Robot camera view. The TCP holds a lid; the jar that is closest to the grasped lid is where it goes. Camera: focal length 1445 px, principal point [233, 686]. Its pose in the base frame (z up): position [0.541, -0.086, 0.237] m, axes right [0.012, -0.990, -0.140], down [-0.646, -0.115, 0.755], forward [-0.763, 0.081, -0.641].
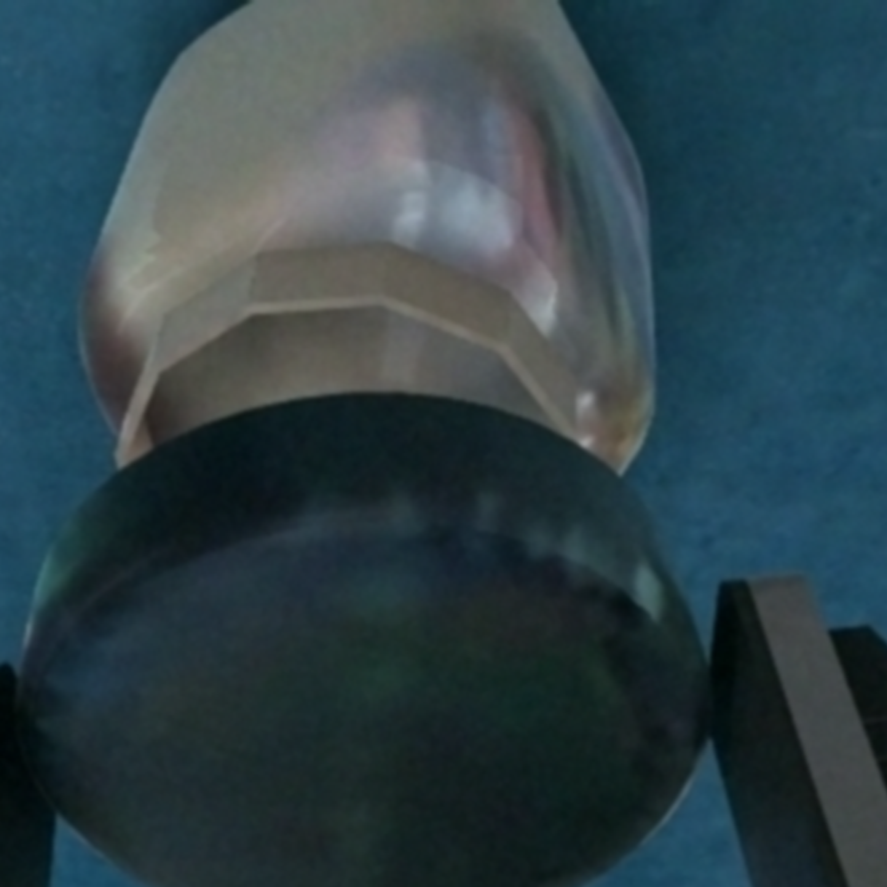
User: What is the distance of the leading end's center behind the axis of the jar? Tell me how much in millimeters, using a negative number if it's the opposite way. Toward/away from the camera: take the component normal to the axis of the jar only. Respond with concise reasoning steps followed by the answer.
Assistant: Leading end at [356, 661], jar at [345, 491]
Gap along the axis ≈ 45.3 mm
Pushed straight on, it lands at [388, 385]
Its miss has a component of 109.9 px toward the viewer
Scale that way ≈ 6.13 px/mm
Offset = 109.9 / 6.13 = 17.9 mm
Answer: -17.9
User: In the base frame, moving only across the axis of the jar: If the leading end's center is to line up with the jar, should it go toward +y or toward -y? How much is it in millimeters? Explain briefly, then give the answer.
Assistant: Move to the right ≈ -3.7 mm, along [-0.02, -1.00, 0.00]
Move away from the viewer ≈ 17.9 mm, along [-1.00, 0.02, 0.00]
y: -3.7 × -1.0 + 17.9 × 0.02 = 4.1 mm
Answer: +y, 4.1 mm
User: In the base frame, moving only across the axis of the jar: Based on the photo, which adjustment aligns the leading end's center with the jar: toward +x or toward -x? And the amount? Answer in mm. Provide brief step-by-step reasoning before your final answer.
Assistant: Move to the right ≈ -3.7 mm, along [-0.02, -1.00, 0.00]
Move away from the viewer ≈ 17.9 mm, along [-1.00, 0.02, 0.00]
x: -3.7 × -0.02 + 17.9 × -1.0 = -17.8 mm
Answer: -x, 17.8 mm
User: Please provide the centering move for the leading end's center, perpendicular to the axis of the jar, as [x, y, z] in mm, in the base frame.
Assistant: [-17.9, 3.9, 0.0]
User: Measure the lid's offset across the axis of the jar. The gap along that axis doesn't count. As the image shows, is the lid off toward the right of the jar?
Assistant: Yes
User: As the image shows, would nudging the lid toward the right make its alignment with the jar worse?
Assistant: Yes
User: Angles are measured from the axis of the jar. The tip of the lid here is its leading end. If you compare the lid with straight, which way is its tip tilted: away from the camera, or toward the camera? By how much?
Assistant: Away from the camera, 2 degrees
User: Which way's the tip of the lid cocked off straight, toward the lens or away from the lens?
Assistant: Away
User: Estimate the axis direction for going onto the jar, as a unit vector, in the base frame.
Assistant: [0.00, 0.00, -1.00]
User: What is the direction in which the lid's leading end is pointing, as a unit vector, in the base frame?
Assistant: [-0.03, 0.13, -0.99]
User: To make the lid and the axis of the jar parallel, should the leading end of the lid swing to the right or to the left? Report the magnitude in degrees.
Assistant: right, 7°
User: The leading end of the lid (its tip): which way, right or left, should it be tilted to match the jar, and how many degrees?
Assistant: Right, 7°
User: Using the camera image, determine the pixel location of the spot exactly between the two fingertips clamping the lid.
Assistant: [363, 683]
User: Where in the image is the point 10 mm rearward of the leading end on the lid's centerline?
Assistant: [361, 735]
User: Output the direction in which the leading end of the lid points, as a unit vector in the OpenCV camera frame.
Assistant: [0.01, -0.74, 0.67]
